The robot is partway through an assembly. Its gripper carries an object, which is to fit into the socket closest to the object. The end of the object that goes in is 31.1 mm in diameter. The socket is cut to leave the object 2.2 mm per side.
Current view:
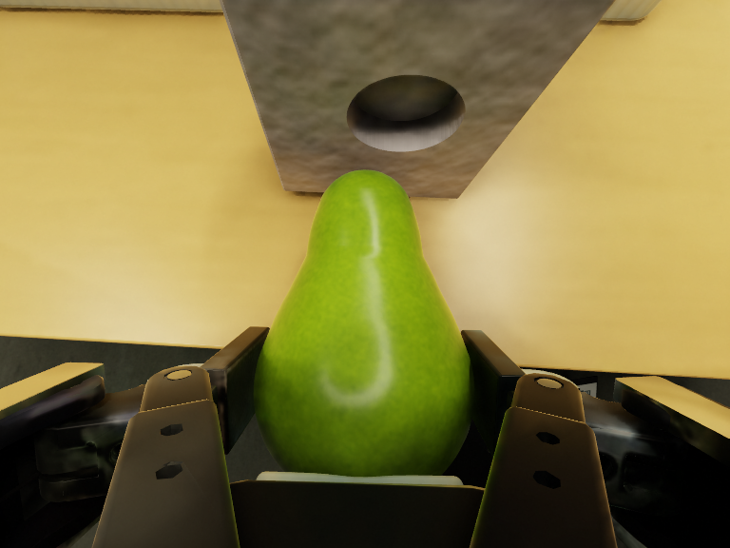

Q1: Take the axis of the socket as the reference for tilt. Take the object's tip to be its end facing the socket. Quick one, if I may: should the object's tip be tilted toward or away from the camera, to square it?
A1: Away
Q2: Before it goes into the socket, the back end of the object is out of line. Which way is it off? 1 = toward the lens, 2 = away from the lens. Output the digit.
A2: 2
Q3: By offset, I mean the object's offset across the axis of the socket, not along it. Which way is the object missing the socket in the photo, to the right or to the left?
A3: It's missing it to the left.
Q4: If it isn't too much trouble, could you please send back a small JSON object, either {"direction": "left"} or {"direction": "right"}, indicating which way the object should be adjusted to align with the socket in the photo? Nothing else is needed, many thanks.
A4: {"direction": "right"}
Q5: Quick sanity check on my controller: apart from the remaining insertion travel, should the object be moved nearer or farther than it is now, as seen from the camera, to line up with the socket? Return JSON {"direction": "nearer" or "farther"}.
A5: {"direction": "nearer"}
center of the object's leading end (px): (365, 173)
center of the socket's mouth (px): (404, 119)
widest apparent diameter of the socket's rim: 119 px
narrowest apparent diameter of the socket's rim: 76 px
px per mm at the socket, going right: 3.3
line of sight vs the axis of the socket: 54°
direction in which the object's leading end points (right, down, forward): [0.00, -1.00, 0.03]
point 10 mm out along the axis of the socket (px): (404, 149)
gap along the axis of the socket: 12.8 mm
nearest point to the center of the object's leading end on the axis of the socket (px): (405, 157)
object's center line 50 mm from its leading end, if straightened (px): (363, 329)
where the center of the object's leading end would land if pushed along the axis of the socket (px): (365, 138)
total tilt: 10°
